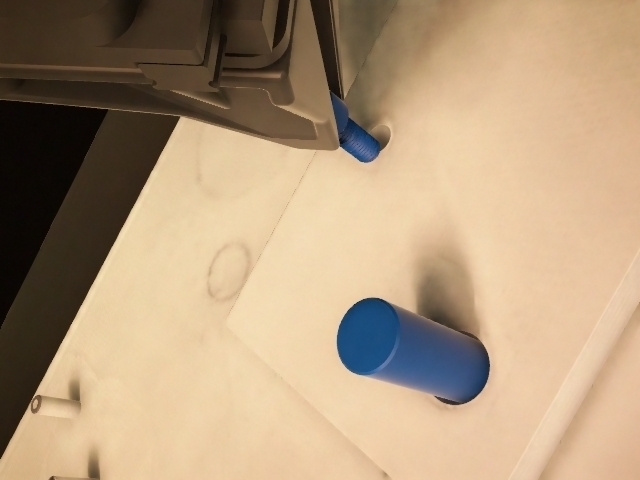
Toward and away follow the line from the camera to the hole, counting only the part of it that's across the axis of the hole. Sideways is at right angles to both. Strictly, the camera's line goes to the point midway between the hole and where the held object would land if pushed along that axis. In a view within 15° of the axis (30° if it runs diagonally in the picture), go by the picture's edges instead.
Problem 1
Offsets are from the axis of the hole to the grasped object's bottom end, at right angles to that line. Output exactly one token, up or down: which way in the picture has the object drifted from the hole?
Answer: down

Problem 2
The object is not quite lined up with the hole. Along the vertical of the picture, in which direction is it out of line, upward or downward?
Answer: Downward

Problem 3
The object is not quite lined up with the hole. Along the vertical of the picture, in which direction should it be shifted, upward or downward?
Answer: Upward

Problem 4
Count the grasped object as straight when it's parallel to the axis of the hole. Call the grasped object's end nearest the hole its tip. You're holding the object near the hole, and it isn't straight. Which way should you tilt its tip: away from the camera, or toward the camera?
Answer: toward

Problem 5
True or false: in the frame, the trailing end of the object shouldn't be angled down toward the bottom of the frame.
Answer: False

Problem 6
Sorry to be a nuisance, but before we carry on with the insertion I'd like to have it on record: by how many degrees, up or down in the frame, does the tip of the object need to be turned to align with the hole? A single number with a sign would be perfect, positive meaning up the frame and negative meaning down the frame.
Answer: +2°
